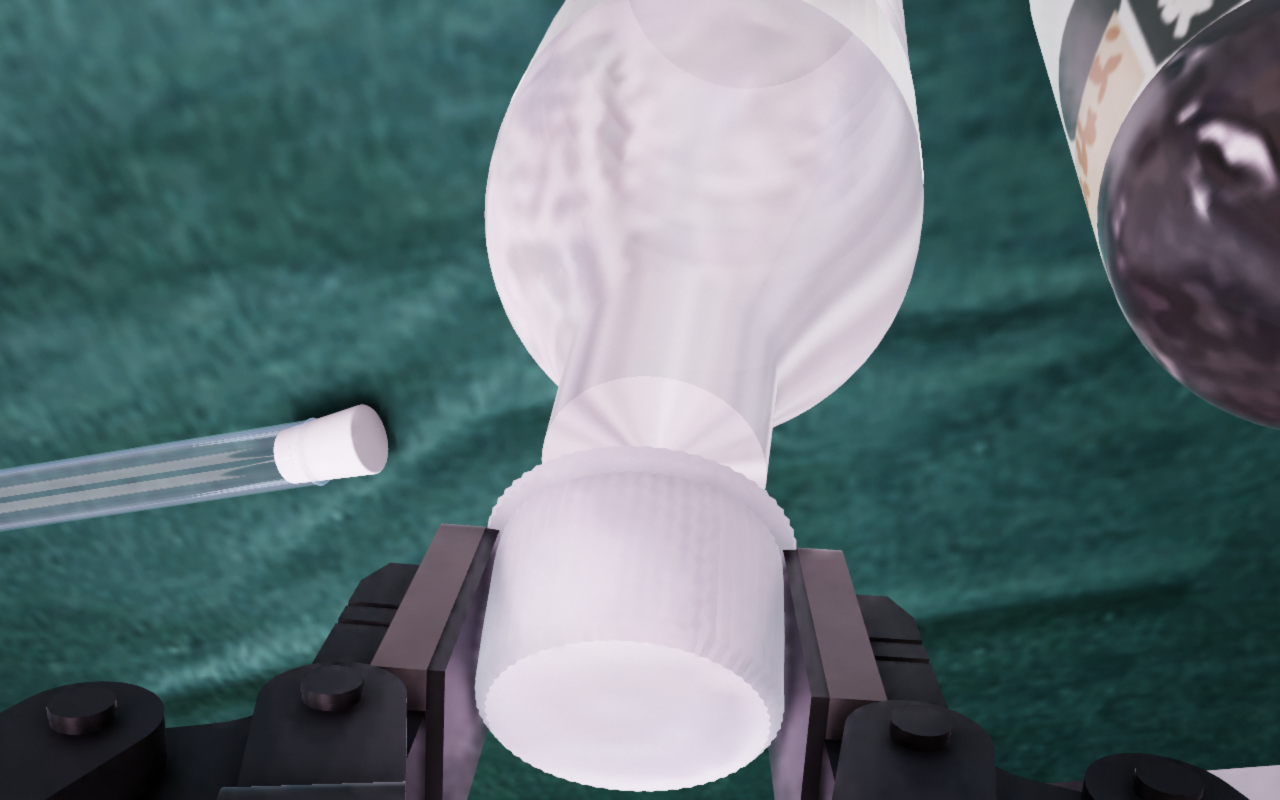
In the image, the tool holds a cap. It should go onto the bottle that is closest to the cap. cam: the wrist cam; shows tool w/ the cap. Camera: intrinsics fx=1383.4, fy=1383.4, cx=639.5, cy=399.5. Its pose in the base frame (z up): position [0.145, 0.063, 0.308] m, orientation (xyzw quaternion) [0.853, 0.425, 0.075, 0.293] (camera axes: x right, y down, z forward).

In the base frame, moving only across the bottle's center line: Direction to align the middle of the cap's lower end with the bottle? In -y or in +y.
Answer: +y

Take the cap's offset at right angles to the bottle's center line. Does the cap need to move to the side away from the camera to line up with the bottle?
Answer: No

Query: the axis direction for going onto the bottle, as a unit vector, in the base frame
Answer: [0.00, 0.00, -1.00]

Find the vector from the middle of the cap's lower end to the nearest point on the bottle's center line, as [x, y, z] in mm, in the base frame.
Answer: [-3.3, 3.2, 0.0]

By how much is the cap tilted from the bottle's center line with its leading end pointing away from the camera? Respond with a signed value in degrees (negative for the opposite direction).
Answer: -11

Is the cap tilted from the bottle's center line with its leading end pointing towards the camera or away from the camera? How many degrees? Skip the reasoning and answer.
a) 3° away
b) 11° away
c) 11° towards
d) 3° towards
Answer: c

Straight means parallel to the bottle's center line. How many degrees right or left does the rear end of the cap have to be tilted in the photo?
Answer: 5° left.

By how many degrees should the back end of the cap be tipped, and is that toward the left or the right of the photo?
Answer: 5°, toward the left.

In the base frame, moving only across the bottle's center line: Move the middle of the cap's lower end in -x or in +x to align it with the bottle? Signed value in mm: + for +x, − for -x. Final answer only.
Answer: -3

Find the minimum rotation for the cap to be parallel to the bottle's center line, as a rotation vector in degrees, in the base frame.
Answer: [-5, -11, 0]
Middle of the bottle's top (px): (653, 472)
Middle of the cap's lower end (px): (641, 548)
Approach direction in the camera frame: [0.12, -0.56, 0.82]
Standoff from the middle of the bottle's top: 8 mm
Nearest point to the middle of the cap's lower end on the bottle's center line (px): (644, 516)
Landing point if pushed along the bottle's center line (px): (649, 503)
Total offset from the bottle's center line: 5 mm
